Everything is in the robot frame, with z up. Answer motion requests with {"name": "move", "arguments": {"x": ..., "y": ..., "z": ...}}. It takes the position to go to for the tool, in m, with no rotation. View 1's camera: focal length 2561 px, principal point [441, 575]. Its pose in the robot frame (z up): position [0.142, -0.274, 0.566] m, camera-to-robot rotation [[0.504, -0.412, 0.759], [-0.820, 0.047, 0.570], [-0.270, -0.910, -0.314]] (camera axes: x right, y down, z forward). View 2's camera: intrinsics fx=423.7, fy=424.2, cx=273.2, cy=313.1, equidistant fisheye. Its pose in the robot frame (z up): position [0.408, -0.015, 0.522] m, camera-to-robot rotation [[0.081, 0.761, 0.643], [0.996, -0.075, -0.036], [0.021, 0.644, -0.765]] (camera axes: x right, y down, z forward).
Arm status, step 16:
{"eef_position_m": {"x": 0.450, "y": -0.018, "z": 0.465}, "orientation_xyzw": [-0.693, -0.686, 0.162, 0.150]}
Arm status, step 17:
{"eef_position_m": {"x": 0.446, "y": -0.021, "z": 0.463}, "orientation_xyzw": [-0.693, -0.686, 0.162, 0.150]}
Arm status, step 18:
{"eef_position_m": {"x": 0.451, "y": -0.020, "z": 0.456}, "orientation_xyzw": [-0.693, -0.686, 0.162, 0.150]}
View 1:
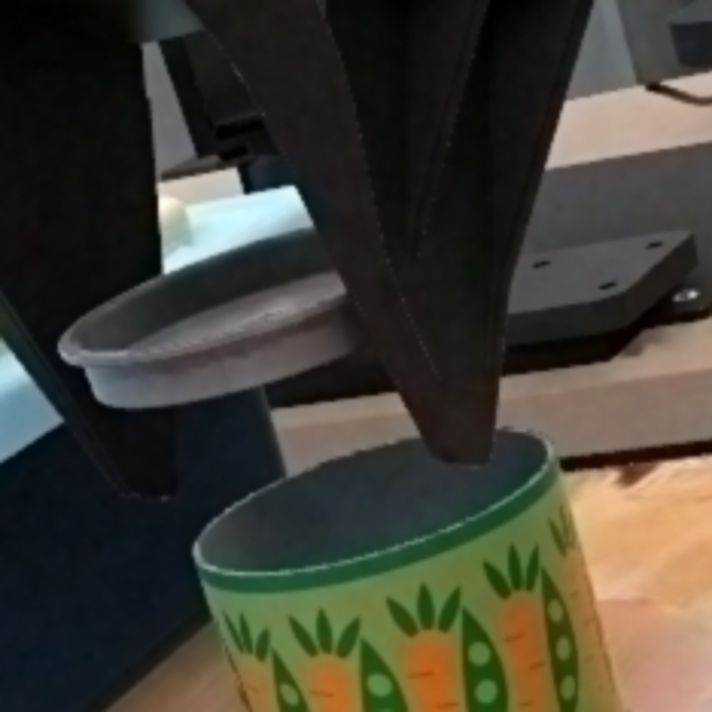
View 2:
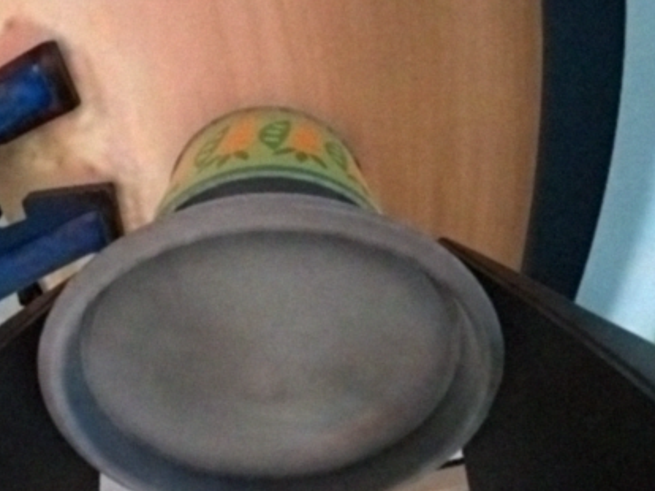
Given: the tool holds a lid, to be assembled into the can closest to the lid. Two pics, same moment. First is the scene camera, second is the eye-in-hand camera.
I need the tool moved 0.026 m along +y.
{"name": "move", "arguments": {"x": 0.451, "y": 0.006, "z": 0.456}}
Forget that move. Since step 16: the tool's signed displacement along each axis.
{"x": 0.001, "y": -0.002, "z": -0.009}
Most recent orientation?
[-0.693, -0.686, 0.162, 0.150]
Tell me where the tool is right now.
{"x": 0.451, "y": -0.020, "z": 0.456}
